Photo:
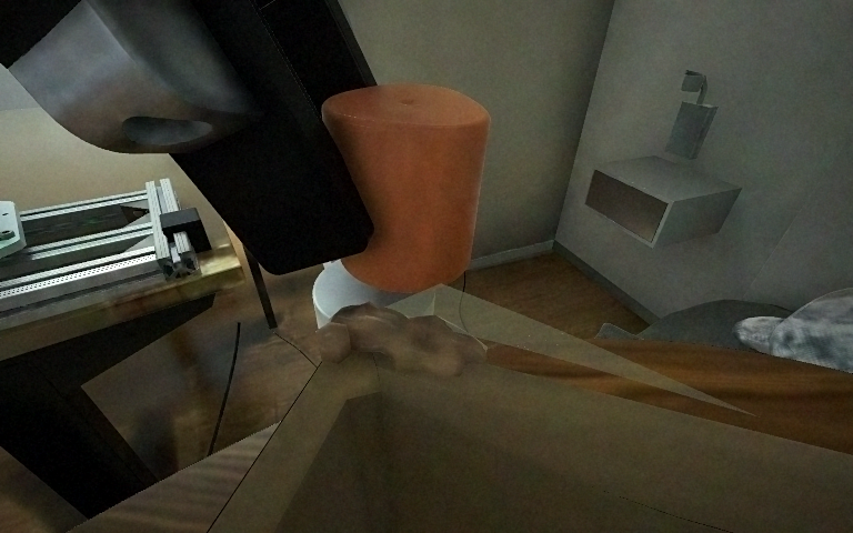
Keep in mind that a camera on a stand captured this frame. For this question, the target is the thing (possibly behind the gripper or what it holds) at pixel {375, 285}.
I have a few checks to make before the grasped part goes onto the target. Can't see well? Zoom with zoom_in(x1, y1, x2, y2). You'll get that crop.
zoom_in(250, 0, 630, 380)
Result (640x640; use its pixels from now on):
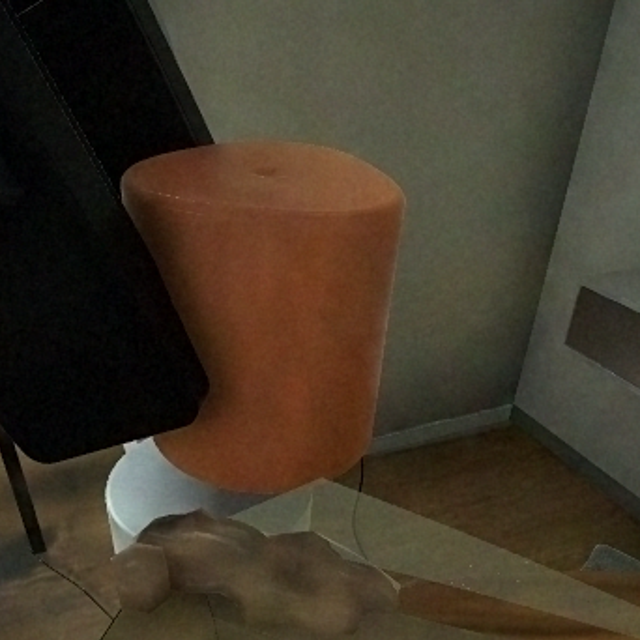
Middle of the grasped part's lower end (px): (262, 421)
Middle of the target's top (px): (210, 480)
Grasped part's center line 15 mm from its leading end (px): (265, 311)
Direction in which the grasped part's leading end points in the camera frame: [-0.06, 0.79, 0.62]
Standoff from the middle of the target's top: 8.4 mm
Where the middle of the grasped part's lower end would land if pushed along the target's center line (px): (261, 472)
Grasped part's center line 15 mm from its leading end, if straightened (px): (265, 311)

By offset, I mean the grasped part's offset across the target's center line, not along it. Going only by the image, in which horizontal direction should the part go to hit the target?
Leftward

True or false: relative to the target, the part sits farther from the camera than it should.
True
